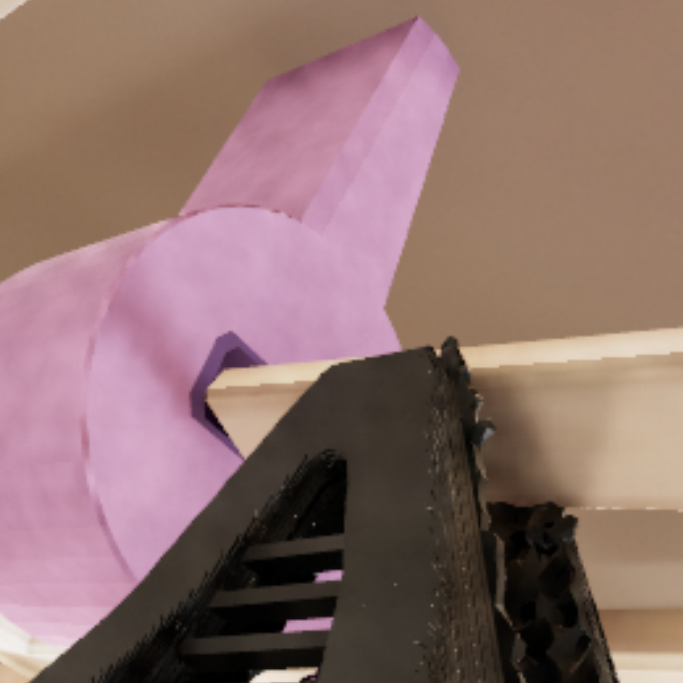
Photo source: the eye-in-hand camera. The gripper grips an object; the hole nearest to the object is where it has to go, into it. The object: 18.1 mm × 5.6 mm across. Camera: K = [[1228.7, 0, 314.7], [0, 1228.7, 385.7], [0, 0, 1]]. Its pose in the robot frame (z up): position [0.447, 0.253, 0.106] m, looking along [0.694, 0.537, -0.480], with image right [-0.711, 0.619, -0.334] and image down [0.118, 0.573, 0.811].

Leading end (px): [253, 437]
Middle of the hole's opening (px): [274, 428]
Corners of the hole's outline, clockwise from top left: [232, 340], [342, 442], [315, 512], [197, 412]
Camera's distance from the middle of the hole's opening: 16.4 cm
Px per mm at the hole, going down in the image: 7.5
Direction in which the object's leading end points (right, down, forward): [-0.71, 0.05, 0.70]
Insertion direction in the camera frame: [-0.71, 0.12, 0.69]
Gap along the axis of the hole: 8 mm
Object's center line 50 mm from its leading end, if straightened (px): [612, 389]
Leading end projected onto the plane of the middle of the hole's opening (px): [210, 442]
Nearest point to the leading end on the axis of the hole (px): [317, 422]
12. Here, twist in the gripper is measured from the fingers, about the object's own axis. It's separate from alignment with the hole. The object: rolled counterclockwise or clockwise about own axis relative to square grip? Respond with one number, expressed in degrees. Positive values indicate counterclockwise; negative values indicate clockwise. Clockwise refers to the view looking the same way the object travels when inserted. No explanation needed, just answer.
-16
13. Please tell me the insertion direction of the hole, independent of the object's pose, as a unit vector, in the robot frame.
[1.00, 0.00, 0.00]
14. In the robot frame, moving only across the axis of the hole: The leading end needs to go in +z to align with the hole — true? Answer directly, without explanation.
No
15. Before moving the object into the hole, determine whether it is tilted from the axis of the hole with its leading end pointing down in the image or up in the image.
Up
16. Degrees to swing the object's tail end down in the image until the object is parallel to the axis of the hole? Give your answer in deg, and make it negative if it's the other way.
-4
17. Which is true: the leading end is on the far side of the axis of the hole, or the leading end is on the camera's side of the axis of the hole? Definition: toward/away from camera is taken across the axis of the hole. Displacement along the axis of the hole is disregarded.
Camera's side
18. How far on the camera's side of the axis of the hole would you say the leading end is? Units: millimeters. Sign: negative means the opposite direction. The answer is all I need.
11
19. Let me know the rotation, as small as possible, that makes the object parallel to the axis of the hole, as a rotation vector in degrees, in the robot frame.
[0, -3, 2]
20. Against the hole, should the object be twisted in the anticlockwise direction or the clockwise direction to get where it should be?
anticlockwise
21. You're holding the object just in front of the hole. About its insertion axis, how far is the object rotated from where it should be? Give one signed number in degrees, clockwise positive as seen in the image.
+15°
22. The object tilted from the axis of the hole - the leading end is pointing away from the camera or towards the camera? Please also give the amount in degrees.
0 degrees
